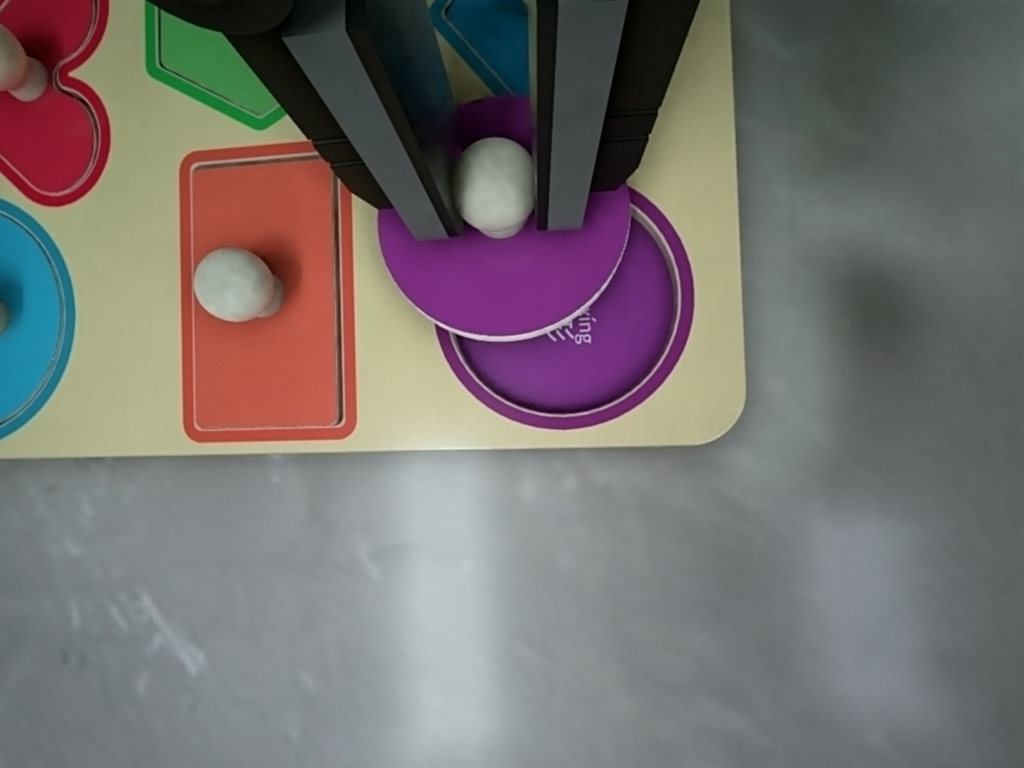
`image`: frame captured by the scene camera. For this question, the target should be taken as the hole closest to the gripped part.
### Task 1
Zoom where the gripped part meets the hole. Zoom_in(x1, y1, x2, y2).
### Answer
zoom_in(230, 0, 780, 550)
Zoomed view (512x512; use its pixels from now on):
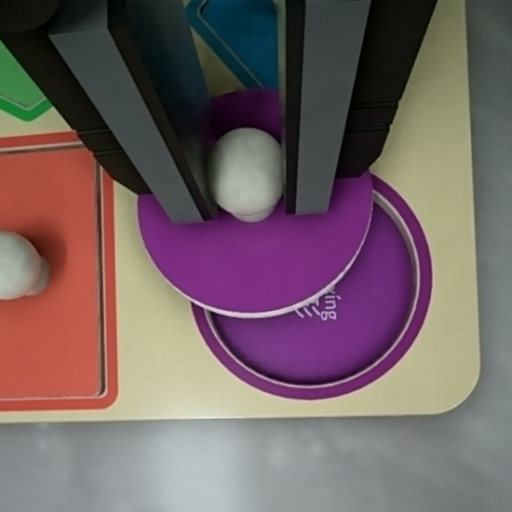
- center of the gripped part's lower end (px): (253, 206)
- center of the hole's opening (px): (307, 278)
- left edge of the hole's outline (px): (202, 296)
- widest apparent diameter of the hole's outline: 217 px
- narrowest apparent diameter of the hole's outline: 209 px
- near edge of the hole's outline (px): (324, 385)
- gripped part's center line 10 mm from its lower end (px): (247, 176)
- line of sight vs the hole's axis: 12 deg
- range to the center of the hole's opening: 8.4 cm
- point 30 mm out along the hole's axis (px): (311, 228)
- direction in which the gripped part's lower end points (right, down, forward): [0.08, 0.11, 0.99]
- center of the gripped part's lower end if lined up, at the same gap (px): (307, 269)
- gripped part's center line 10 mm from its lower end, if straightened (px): (246, 181)
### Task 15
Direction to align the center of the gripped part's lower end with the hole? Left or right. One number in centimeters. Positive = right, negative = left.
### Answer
0.80
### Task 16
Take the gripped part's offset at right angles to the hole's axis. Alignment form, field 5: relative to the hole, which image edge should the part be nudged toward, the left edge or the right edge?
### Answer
Right edge
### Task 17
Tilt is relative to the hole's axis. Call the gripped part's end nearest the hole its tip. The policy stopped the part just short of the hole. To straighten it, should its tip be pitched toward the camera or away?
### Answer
Its tip should be pitched away from the camera.
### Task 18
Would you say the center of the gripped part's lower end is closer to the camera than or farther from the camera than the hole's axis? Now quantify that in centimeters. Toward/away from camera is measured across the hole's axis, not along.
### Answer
1.34 cm farther
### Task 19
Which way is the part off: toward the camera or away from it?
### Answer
Away from the camera, 13.4 mm.
